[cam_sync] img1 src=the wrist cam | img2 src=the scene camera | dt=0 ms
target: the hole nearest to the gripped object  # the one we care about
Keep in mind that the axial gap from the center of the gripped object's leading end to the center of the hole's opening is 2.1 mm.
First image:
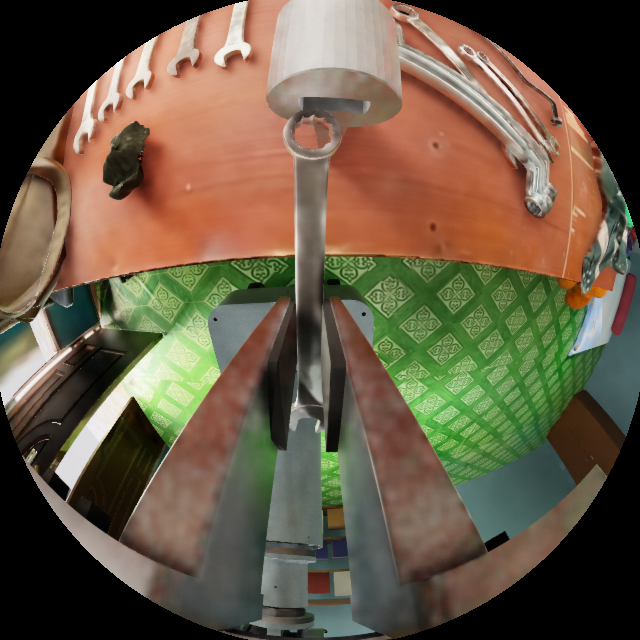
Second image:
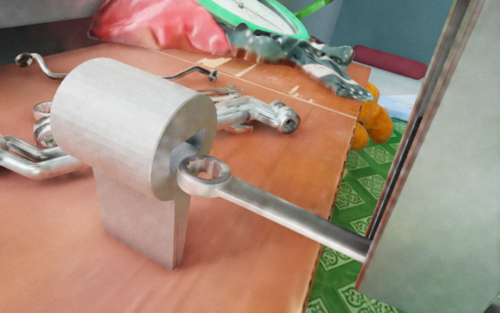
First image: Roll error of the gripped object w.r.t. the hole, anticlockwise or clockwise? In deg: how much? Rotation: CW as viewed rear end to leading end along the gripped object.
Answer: Clockwise, 5°

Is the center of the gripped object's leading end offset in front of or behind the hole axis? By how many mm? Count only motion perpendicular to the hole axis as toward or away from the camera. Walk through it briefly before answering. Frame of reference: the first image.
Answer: The first image: leading end at (313, 111), hole at (334, 104)
The second image: leading end at (181, 164), hole at (188, 149)
Let g be the gap along the axis, d the offset away from the first image's camera, and s the offset to the right in the first image
s ≈ -7.0 mm
In the first image it looks 2.9 mm out along the axis: 0.87 g + 0.48 d + 0.02 s = 2.9
In the second image it looks 6.3 mm across the axis (down is positive): 0.77 d - 0.63 s = 6.3
Solving: g = 2.1 mm, d = 2.5 mm
Answer: Behind, 2.5 mm

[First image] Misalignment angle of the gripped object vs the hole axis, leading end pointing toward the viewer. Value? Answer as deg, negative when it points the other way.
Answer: 1

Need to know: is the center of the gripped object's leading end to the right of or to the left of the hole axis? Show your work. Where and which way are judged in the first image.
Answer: Leading end at (313, 111), hole at (334, 104)
Gap along the axis ≈ 2.1 mm
Pushed straight in, it lands at (313, 107)
Its miss has a component of 20.6 px to the left
Scale that way ≈ 2.96 px/mm
Offset = 20.6 / 2.96 = 7.0 mm
Answer: Left
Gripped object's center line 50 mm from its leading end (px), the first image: (309, 244)
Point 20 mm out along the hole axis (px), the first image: (332, 154)
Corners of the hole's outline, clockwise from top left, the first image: (297, 97), (372, 101), (365, 114), (299, 110)
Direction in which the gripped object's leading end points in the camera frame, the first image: [0.02, -0.90, -0.44]
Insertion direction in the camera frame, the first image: [0.03, -0.90, -0.43]
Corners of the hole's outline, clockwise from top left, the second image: (170, 151), (205, 126), (203, 148), (169, 175)
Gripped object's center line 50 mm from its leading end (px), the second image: (304, 222)
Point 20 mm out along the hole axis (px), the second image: (232, 169)
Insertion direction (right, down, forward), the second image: [-0.89, -0.38, 0.26]
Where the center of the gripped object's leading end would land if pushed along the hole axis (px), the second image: (177, 162)
